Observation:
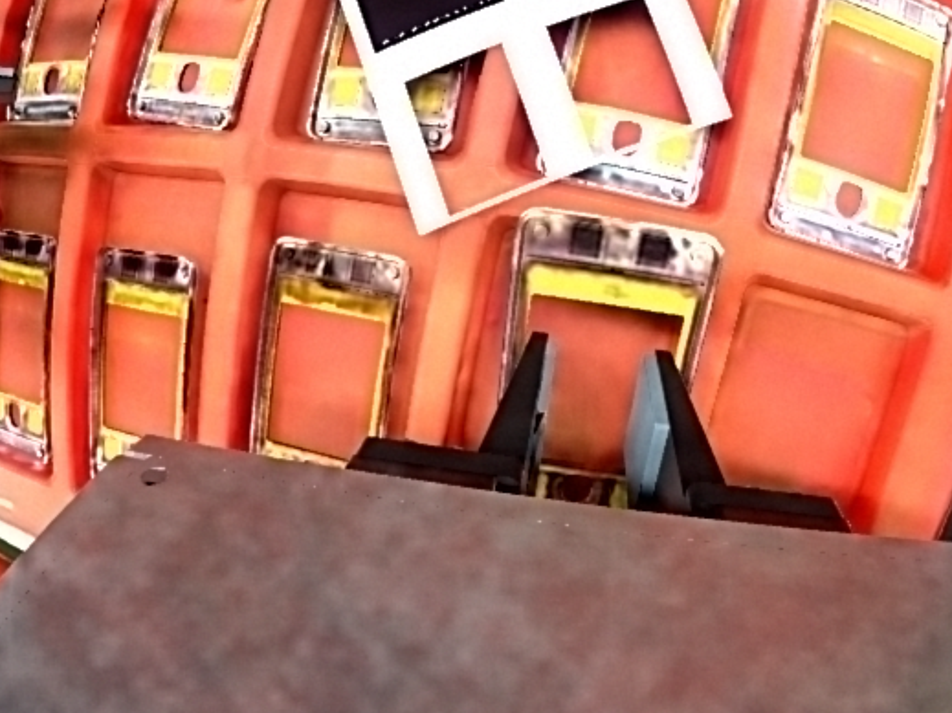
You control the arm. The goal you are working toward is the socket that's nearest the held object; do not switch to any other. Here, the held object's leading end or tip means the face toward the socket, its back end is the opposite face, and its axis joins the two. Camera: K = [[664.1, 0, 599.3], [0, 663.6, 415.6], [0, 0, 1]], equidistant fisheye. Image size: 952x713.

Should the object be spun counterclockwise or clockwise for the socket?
Clockwise

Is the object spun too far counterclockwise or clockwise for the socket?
Counterclockwise

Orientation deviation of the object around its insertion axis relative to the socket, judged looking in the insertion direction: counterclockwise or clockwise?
counterclockwise

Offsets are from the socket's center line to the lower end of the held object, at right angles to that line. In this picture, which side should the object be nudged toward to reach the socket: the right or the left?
It should be nudged toward the left.

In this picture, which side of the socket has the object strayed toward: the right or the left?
It has strayed toward the right.

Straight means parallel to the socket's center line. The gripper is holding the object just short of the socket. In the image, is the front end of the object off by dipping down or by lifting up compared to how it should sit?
up

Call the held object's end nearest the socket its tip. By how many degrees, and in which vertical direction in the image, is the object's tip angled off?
17° up

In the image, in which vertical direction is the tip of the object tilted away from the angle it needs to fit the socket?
Up

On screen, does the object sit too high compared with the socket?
Yes

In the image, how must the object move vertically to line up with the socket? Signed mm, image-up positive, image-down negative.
-19 mm
